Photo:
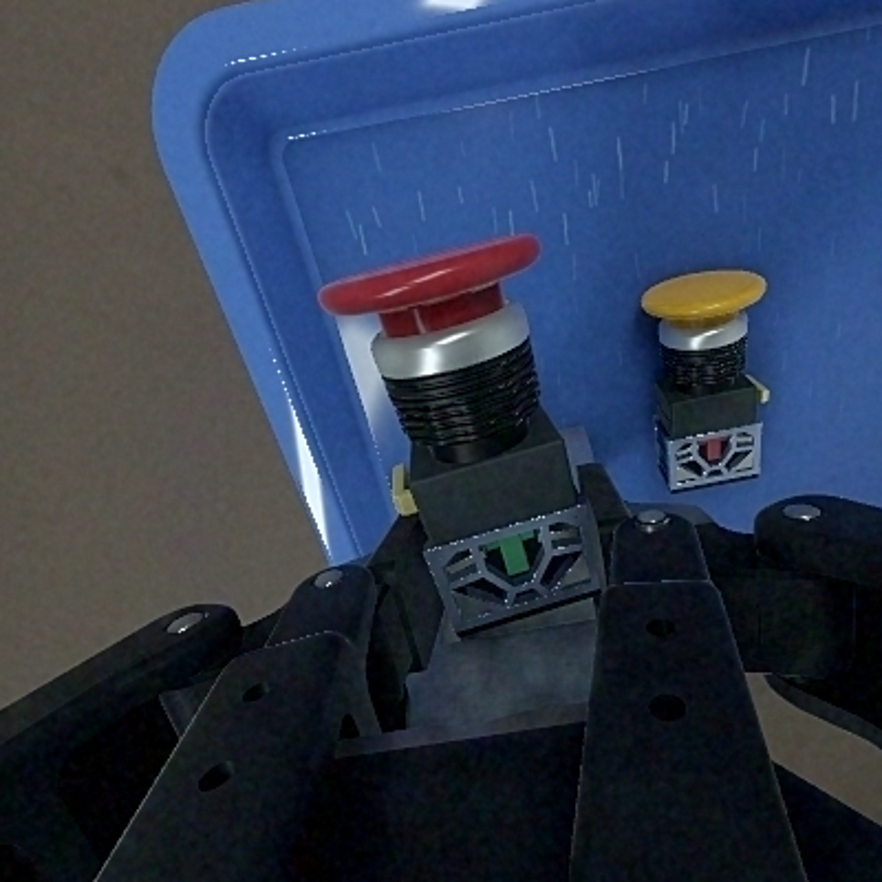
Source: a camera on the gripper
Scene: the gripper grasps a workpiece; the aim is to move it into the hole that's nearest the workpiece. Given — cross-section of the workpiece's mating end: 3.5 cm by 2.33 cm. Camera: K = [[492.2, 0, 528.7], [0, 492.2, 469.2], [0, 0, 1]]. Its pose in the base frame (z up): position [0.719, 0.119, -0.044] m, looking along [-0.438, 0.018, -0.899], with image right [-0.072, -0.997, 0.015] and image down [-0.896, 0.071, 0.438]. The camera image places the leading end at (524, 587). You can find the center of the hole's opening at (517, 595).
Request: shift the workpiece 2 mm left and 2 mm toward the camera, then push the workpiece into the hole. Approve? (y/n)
No. Roll the workpiece 10° clockwise, as seen from its back end. Then make that move, and push it straight in.
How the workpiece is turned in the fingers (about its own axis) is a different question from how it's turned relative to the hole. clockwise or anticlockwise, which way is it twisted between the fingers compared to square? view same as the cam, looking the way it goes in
anticlockwise
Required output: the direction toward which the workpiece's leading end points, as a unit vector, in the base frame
[-0.99, -0.15, -0.03]
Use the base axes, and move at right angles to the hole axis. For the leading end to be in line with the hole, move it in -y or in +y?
+y
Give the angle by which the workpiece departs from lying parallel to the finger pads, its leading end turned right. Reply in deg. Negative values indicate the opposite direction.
2
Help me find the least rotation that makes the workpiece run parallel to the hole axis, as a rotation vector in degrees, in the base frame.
[0, 1, -1]
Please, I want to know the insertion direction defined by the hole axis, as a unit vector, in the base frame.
[-0.99, -0.14, 0.00]
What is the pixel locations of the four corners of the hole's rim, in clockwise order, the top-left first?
(453, 576), (584, 553), (596, 618), (439, 644)
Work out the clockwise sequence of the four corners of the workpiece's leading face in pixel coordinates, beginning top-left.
(453, 580), (579, 542), (605, 595), (458, 640)
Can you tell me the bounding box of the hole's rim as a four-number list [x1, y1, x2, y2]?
[439, 553, 596, 644]
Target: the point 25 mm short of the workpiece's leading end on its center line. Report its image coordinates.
(499, 502)
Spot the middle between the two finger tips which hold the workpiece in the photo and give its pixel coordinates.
(513, 519)
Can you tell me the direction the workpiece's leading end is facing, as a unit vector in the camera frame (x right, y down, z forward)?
[0.22, 0.86, 0.45]
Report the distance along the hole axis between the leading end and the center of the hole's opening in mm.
1 mm
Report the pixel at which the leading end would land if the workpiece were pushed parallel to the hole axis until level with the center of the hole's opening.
(524, 589)
